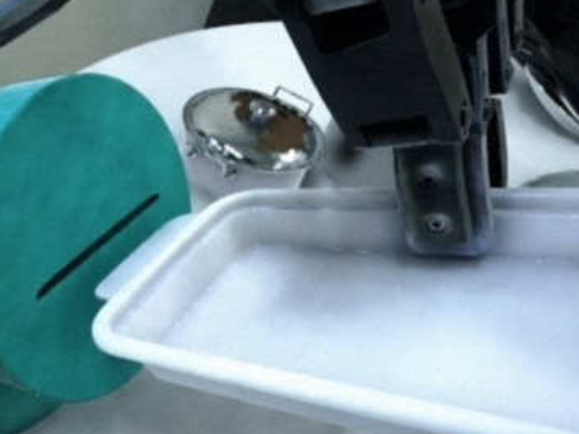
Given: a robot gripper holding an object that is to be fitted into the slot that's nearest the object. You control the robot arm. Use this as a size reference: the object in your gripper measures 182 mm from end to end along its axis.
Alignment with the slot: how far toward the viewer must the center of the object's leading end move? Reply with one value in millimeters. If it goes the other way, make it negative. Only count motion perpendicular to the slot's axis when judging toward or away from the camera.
3
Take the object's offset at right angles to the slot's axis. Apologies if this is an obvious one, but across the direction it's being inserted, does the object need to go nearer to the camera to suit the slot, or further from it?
nearer
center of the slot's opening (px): (103, 239)
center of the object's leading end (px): (133, 253)
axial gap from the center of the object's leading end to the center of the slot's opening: 12 mm
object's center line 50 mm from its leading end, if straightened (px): (262, 266)
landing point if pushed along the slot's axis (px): (106, 250)
